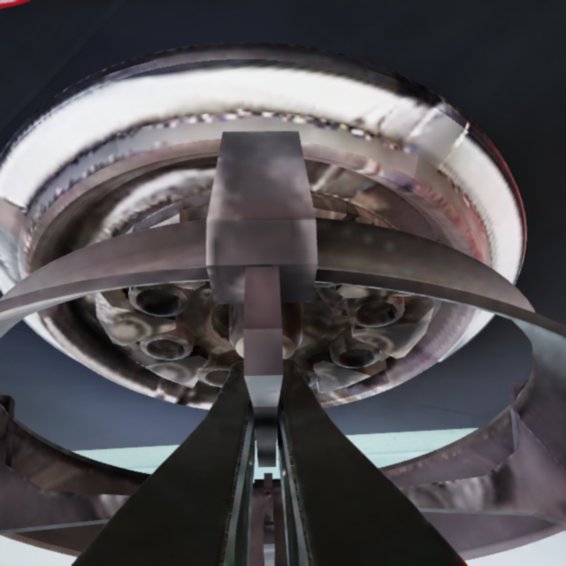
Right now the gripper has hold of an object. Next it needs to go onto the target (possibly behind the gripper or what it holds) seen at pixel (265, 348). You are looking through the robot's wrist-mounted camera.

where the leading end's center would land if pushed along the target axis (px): (266, 349)
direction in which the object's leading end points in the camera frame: [-0.04, -0.78, 0.63]
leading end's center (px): (266, 387)
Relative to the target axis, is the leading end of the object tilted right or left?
left
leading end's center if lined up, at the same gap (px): (265, 386)
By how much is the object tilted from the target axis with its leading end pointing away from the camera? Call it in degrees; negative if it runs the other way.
1
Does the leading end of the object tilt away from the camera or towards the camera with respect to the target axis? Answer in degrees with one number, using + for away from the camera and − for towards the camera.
1
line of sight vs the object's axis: 63°
